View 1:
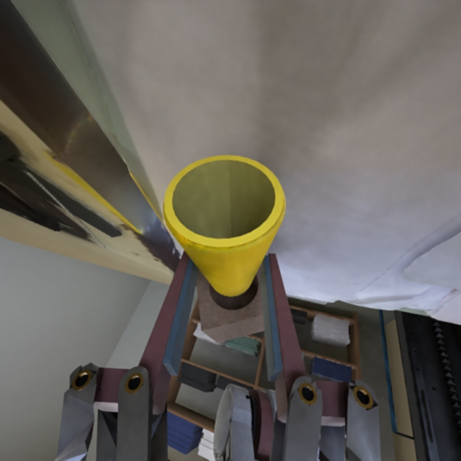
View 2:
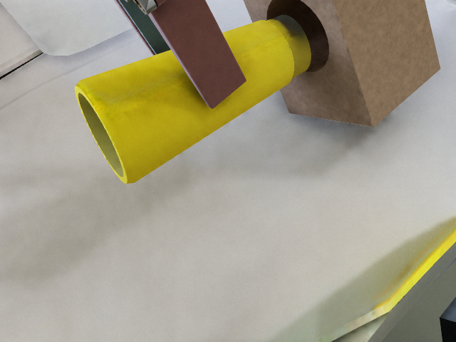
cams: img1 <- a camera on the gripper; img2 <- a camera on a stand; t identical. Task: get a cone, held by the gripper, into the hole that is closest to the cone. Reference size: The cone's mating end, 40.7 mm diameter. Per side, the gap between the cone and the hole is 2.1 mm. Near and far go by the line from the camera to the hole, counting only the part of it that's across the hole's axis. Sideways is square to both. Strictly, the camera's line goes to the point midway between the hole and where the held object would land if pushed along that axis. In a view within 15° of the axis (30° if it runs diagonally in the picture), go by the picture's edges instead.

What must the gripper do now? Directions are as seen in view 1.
Tilt the cone's rear end 5.1° to the left and 7.6° further from the camera, pivoting on its leading end. Move the cone 2.5 mm nearer to the camera. Then push it straight in.
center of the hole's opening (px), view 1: [233, 284]
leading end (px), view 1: [231, 279]
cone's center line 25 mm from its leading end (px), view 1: [230, 269]
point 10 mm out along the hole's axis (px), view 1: [231, 279]
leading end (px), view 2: [291, 44]
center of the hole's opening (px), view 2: [296, 35]
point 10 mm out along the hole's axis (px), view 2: [283, 44]
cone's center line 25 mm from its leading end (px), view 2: [253, 62]
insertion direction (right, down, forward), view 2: [0.73, -0.58, 0.36]
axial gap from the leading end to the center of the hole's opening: 5.4 mm
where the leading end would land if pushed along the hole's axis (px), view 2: [298, 39]
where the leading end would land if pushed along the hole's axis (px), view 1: [232, 281]

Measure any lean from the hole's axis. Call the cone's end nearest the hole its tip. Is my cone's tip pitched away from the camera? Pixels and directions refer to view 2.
No.

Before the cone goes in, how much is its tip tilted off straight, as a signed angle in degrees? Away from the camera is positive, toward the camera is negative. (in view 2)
-3.3°
